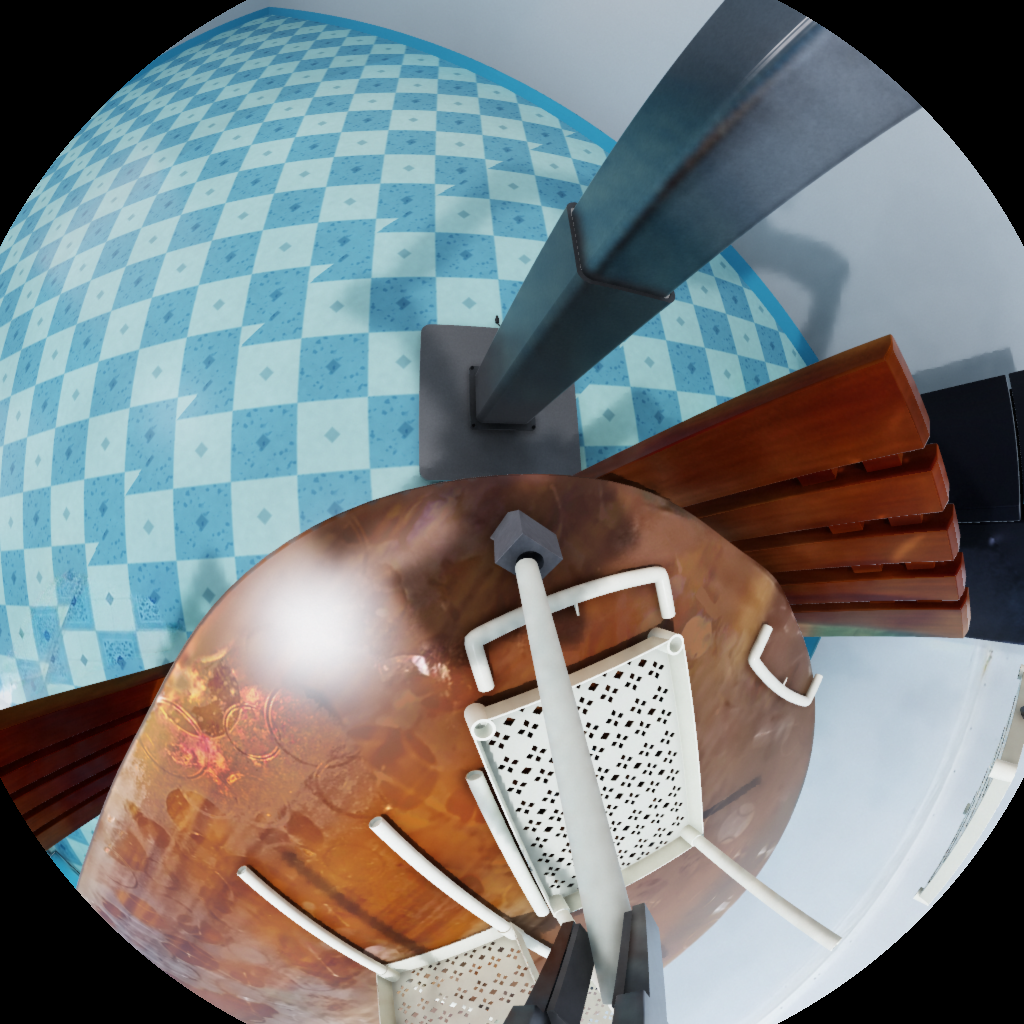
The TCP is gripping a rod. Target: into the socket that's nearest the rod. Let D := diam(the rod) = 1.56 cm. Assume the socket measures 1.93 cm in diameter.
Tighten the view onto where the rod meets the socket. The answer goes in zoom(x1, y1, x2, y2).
zoom(490, 540, 590, 640)
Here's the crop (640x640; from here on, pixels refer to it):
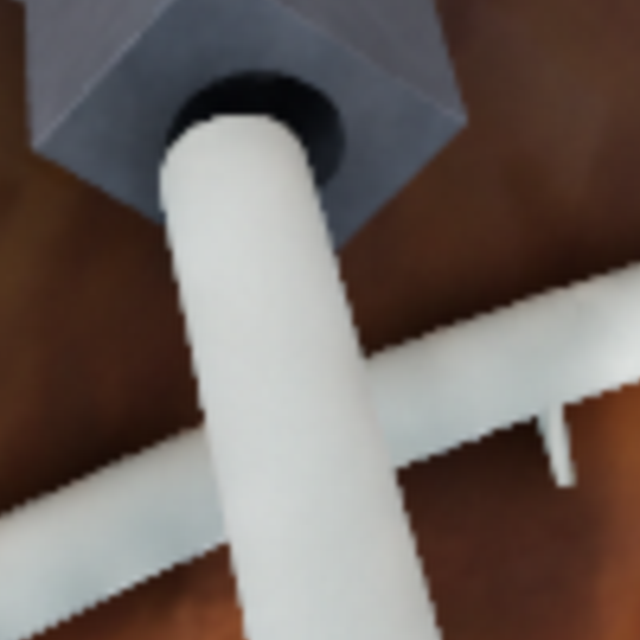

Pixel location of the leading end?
(233, 174)

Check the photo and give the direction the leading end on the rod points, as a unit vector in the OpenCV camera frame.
[-0.10, -0.46, 0.88]

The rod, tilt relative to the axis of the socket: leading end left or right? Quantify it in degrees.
3° left

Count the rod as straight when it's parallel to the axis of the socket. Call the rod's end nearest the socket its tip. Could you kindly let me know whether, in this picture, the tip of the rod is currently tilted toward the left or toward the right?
The tip is tilted toward the left.

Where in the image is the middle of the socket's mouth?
(255, 145)

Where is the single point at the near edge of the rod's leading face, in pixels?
(224, 114)

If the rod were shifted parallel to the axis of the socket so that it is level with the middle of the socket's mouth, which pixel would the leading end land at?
(230, 150)

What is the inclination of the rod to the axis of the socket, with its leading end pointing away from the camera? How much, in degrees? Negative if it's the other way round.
1

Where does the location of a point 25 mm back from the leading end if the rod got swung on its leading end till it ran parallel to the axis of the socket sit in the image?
(255, 327)

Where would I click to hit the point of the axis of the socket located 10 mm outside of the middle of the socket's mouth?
(264, 202)

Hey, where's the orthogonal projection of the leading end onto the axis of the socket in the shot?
(259, 169)

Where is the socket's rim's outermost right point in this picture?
(344, 131)
